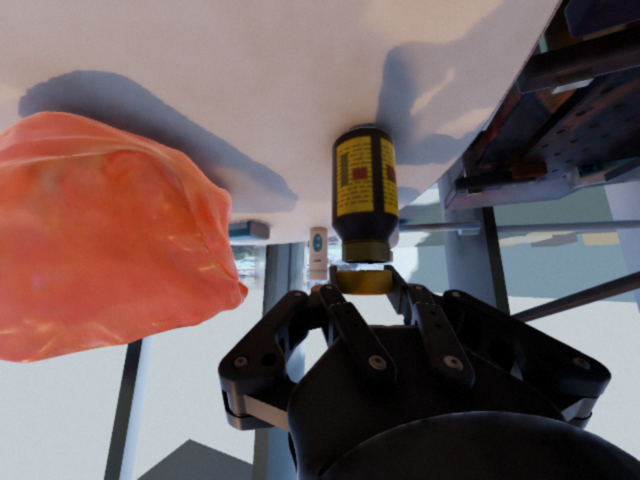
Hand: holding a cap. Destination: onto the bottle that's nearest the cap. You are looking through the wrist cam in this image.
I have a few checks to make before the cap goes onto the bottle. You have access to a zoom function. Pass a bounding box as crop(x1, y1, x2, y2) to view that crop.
crop(300, 210, 410, 320)
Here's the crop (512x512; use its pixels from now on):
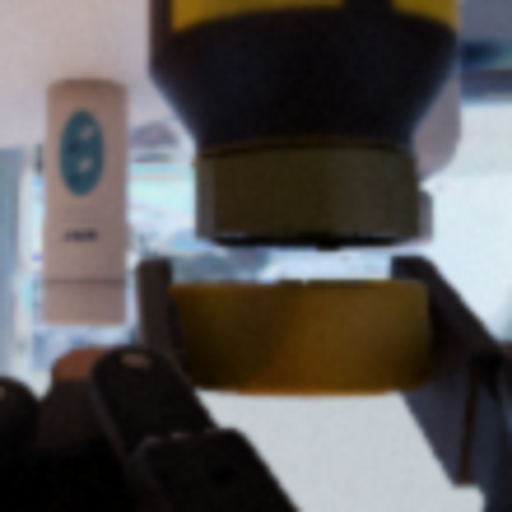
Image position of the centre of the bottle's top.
(305, 243)
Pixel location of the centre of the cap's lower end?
(291, 279)
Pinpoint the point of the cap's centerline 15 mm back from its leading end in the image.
(294, 373)
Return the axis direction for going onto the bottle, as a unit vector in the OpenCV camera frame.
[0.01, -0.98, 0.19]
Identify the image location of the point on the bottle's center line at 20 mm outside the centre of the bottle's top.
(309, 368)
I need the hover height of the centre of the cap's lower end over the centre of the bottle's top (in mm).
6 mm
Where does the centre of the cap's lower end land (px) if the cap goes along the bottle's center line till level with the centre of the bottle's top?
(290, 243)
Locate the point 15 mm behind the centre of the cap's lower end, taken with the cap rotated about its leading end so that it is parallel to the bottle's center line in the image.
(294, 374)
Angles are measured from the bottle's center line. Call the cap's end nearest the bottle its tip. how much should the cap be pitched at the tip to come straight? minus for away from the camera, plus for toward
-3°
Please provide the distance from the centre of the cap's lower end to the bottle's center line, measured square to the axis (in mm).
2 mm
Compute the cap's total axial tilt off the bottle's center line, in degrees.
3 deg
